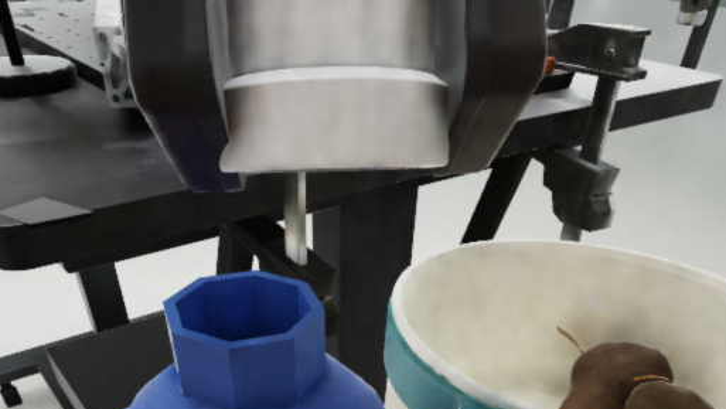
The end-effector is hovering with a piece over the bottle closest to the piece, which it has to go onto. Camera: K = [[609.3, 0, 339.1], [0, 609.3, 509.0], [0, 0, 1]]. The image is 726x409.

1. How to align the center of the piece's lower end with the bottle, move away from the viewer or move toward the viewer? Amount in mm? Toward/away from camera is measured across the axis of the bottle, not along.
2.4 mm toward
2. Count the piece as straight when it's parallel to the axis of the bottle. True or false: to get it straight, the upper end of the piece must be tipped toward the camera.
True
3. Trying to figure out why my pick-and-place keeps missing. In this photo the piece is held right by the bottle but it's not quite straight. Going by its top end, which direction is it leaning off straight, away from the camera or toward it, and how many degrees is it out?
Away from the camera, 17.8°
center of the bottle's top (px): (243, 304)
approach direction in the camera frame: [-0.01, 0.69, 0.72]
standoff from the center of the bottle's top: 14.0 mm
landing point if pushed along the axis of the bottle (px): (333, 292)
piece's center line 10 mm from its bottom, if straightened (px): (334, 56)
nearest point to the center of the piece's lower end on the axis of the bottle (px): (229, 179)
